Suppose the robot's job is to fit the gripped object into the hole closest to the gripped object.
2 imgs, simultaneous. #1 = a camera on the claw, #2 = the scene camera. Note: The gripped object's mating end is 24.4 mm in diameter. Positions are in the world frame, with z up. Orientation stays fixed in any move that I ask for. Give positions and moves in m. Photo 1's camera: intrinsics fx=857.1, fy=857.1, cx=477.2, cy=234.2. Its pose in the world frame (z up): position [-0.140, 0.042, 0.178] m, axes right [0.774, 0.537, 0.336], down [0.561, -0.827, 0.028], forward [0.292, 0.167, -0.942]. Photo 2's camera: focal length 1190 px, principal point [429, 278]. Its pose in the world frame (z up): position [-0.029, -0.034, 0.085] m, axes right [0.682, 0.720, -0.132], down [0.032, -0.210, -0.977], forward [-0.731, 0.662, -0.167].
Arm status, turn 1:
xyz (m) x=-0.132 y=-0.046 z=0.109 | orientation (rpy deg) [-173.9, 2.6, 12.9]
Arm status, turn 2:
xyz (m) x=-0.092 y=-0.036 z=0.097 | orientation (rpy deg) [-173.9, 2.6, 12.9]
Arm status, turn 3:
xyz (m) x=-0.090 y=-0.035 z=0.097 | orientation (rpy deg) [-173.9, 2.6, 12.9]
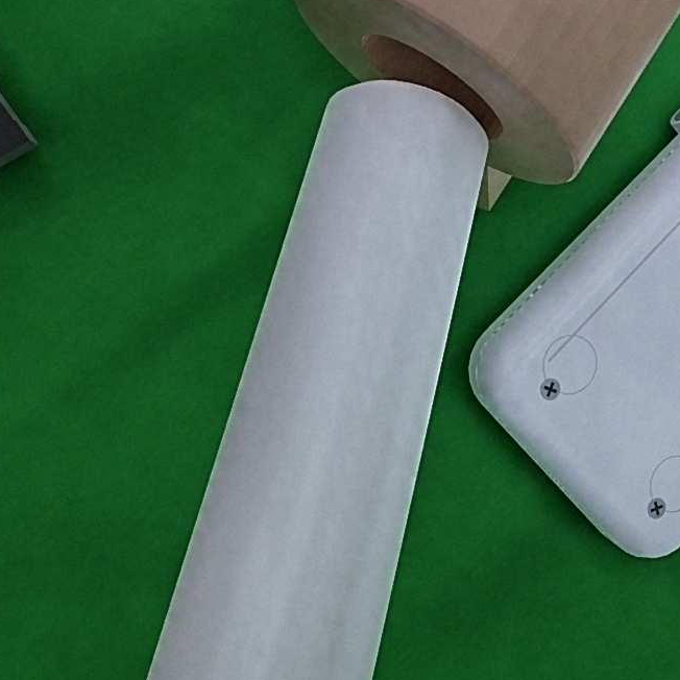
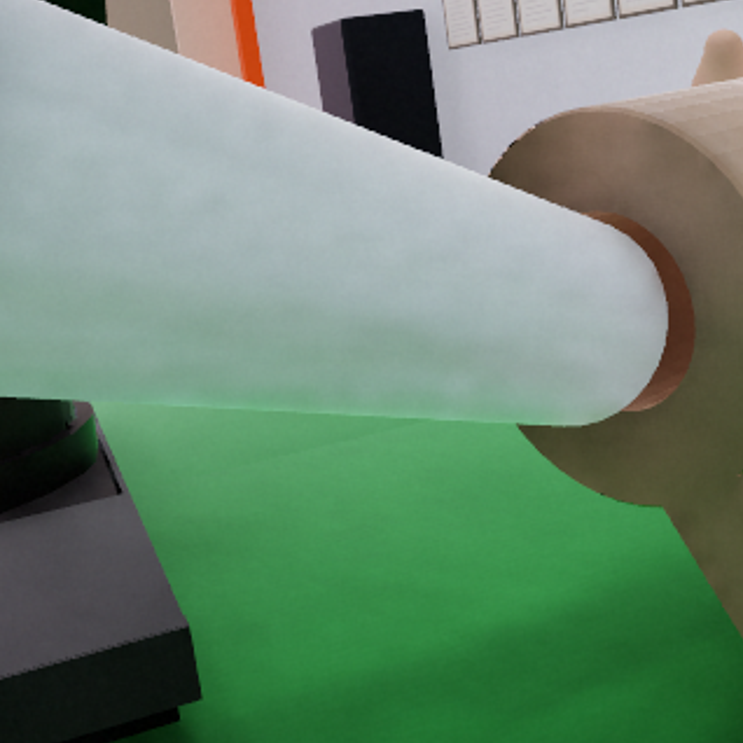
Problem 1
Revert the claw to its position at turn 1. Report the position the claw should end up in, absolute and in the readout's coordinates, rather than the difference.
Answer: x=-0.132 y=-0.046 z=0.109

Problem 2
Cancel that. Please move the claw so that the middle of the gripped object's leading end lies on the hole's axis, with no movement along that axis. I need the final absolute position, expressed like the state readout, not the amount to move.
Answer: x=-0.090 y=-0.035 z=0.097

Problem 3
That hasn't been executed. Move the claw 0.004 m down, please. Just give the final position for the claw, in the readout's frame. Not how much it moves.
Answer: x=-0.090 y=-0.035 z=0.093
